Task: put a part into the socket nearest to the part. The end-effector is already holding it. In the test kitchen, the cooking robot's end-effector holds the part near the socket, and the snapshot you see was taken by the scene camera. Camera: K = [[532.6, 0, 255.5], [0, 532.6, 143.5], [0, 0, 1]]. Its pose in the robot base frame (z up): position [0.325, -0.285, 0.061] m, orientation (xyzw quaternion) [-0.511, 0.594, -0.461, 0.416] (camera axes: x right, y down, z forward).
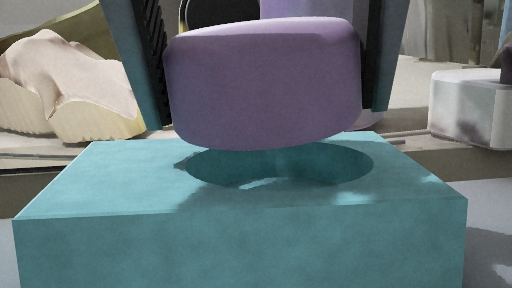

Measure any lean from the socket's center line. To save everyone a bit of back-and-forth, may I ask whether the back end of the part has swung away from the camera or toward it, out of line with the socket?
Toward
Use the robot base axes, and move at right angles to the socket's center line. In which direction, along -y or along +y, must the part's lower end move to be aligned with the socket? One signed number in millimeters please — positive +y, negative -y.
-3.0
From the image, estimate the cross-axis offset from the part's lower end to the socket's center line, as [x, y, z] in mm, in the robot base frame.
[-1.1, -3.0, 0.0]
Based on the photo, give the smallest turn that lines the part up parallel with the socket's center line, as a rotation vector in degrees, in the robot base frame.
[5, 5, 0]
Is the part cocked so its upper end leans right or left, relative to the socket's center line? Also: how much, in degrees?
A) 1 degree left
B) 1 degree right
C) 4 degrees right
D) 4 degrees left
D
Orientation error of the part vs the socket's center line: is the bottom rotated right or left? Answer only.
Right
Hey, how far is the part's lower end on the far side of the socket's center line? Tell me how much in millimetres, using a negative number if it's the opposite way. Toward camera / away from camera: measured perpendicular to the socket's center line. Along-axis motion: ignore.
+0.6
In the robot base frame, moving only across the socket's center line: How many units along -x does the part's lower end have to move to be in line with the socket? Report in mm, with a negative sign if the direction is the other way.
+1.1
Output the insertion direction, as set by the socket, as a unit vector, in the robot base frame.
[0.00, 0.00, -1.00]
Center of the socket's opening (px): x=278, y=161
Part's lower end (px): x=267, y=119
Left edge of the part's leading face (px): x=175, y=127
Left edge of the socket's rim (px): x=185, y=162
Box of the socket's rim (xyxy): [184, 140, 373, 190]
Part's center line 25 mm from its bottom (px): x=259, y=35
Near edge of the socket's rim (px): x=280, y=190
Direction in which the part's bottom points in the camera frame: [0.10, 0.94, 0.32]
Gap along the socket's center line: 12.9 mm
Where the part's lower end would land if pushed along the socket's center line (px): x=268, y=160
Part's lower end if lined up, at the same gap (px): x=278, y=119
